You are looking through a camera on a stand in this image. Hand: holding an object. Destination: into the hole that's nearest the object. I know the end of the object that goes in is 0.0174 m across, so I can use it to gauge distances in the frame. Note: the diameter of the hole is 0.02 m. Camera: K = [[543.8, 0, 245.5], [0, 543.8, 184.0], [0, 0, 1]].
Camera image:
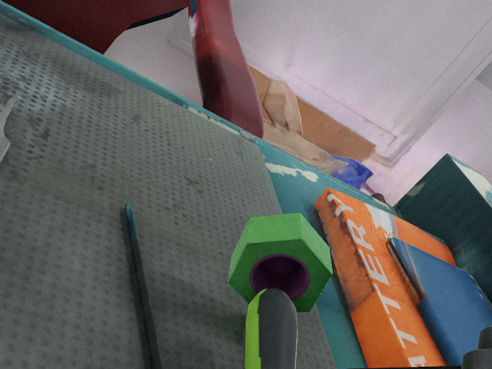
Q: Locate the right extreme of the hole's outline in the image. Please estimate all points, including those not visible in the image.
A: (307, 279)
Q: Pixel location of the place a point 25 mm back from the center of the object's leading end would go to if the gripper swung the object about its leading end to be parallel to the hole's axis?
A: (270, 351)
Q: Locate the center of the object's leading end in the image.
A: (272, 299)
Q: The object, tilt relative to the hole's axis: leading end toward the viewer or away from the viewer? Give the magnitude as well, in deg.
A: toward, 1 degree
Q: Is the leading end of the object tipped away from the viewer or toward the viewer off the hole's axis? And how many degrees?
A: toward, 1 degree
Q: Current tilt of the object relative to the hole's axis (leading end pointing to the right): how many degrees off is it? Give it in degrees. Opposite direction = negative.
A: 0
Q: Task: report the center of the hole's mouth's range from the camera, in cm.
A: 20.3 cm
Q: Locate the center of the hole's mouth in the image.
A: (279, 278)
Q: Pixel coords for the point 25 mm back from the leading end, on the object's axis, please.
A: (271, 351)
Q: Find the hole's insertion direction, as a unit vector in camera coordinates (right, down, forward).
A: [0.06, -0.46, 0.89]
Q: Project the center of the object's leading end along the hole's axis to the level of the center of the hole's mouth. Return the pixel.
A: (272, 283)
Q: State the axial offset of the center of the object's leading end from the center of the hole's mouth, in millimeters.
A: 9.1 mm
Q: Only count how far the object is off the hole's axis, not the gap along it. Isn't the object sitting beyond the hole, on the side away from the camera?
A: Yes
